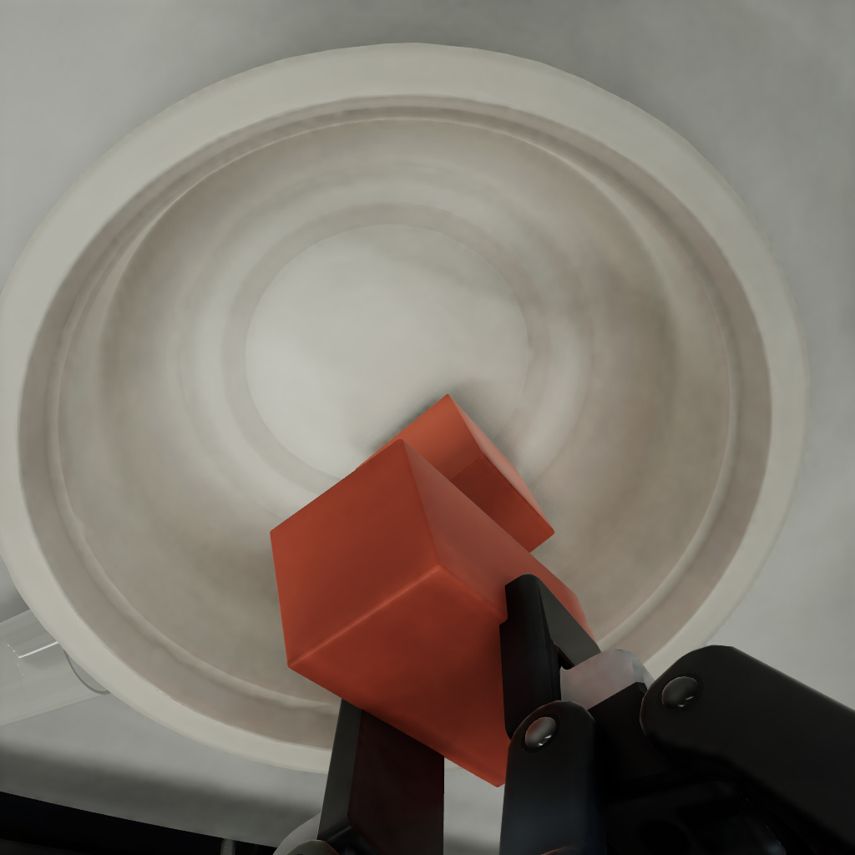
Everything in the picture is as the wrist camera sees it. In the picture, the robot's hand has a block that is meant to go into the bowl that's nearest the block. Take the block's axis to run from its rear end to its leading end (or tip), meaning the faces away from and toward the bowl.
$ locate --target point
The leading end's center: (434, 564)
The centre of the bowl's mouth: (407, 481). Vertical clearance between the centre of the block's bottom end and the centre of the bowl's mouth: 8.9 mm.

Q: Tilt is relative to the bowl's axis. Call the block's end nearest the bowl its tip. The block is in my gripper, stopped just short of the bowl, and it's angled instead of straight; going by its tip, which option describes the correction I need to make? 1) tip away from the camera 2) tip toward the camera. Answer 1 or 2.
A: 1
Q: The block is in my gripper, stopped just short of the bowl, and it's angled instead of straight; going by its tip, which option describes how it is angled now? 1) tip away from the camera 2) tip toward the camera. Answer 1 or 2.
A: 2
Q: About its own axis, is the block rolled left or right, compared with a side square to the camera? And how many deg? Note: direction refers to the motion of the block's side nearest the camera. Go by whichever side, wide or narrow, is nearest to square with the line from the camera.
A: left, 24.8 deg
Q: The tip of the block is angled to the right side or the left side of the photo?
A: It is angled to the left side.
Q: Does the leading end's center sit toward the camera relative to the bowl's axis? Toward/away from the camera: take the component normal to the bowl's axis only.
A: no
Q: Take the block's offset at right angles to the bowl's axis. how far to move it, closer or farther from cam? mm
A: closer, 13.3 mm
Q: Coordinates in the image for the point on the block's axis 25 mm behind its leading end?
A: (466, 673)
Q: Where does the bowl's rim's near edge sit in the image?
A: (341, 100)
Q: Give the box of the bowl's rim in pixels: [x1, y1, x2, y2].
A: [22, 99, 766, 751]
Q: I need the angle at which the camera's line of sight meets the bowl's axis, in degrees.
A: 31.2 deg
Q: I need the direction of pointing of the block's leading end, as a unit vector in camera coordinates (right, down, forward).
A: [-0.21, -0.63, 0.74]
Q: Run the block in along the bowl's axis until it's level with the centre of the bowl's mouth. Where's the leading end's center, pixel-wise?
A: (429, 537)
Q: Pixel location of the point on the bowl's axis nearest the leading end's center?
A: (411, 507)
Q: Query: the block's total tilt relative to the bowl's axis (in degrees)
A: 14.2 deg
